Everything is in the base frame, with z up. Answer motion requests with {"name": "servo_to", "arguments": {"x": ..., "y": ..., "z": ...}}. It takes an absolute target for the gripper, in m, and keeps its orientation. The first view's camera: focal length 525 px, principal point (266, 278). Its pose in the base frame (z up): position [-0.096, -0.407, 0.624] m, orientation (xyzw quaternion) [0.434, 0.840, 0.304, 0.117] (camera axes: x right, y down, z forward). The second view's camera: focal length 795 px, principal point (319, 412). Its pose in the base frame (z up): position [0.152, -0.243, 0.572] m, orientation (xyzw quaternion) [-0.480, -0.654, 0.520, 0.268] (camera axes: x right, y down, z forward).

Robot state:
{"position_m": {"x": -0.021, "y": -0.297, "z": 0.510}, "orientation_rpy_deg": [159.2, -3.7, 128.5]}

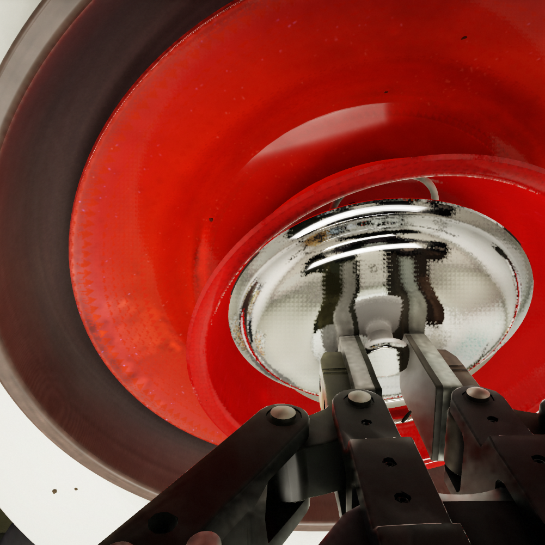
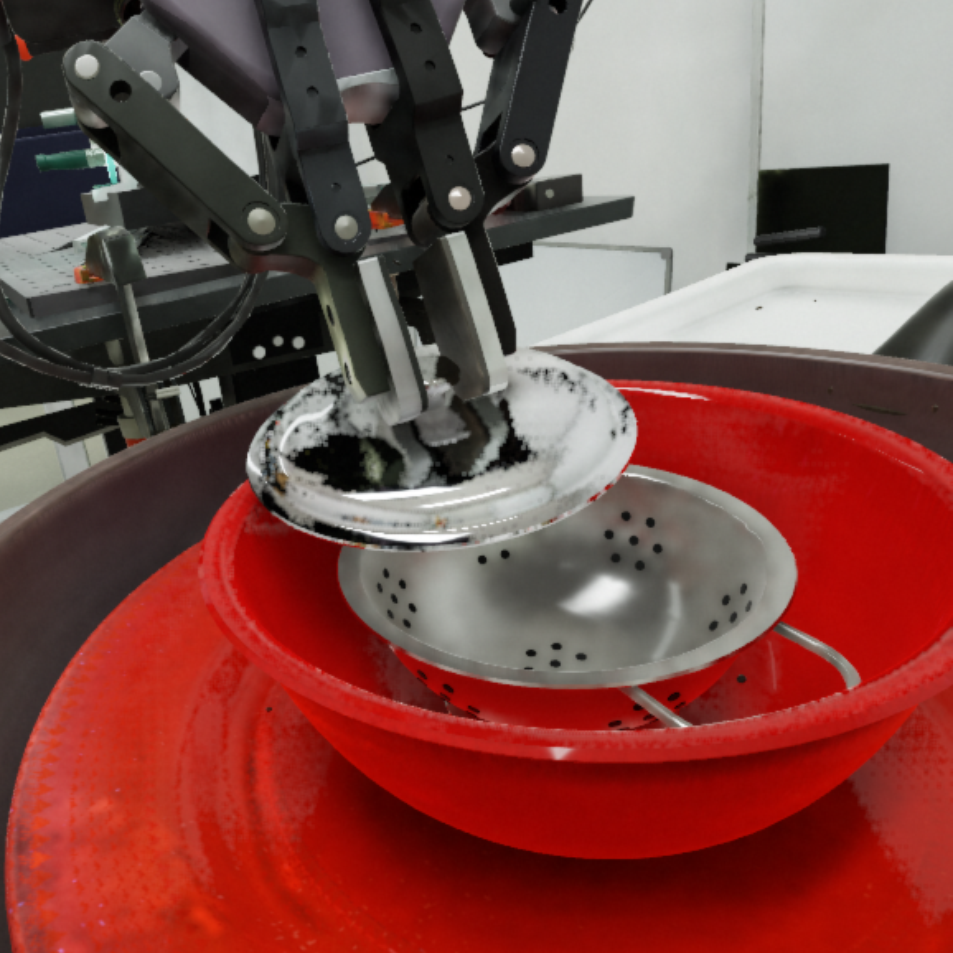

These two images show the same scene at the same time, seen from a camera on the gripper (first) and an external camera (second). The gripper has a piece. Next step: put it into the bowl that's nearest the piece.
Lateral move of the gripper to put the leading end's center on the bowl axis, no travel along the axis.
{"name": "servo_to", "arguments": {"x": -0.007, "y": -0.266, "z": 0.510}}
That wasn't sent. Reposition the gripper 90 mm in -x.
{"name": "servo_to", "arguments": {"x": -0.111, "y": -0.297, "z": 0.510}}
